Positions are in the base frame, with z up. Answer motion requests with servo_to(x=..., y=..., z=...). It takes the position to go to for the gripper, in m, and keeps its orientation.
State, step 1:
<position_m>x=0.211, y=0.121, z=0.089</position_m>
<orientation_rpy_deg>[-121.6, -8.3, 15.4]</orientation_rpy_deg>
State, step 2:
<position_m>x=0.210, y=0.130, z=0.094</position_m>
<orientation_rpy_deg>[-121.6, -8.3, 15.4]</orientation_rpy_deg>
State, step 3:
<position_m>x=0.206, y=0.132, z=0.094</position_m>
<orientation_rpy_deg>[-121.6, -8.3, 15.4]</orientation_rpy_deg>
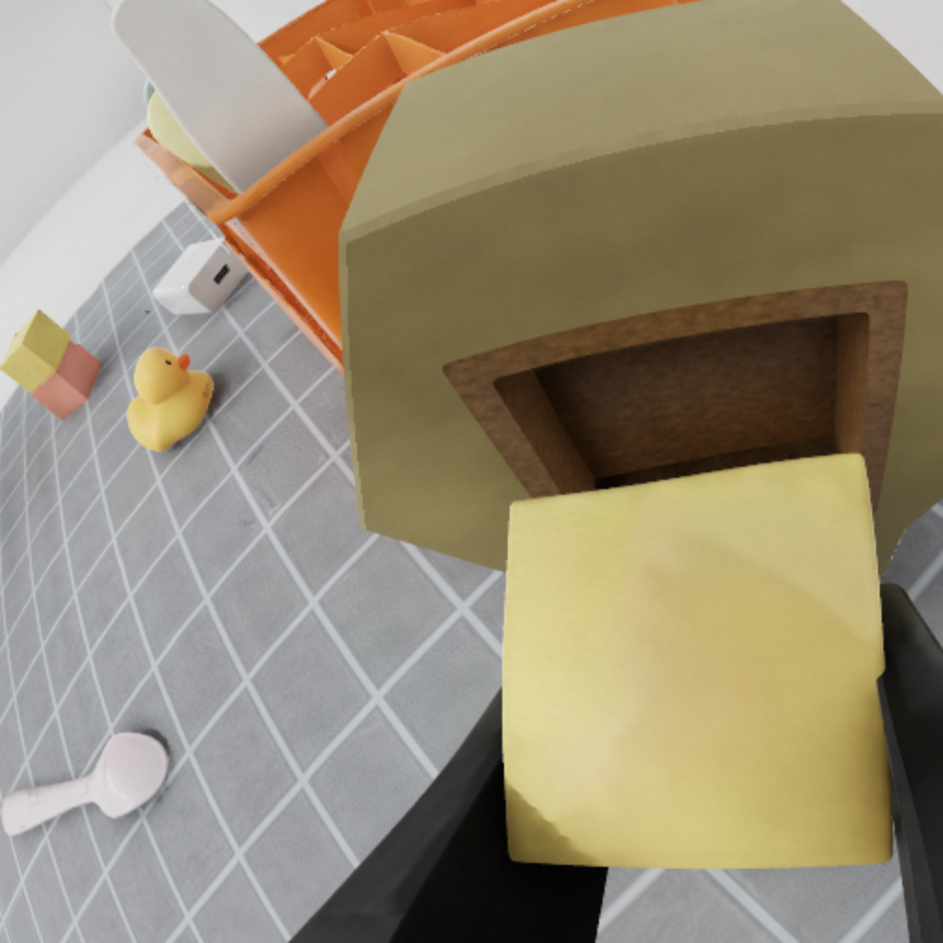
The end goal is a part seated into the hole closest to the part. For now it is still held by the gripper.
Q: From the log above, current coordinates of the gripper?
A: x=0.206, y=0.132, z=0.094

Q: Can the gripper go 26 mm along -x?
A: servo_to(x=0.180, y=0.132, z=0.094)

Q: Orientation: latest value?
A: [-121.6, -8.3, 15.4]
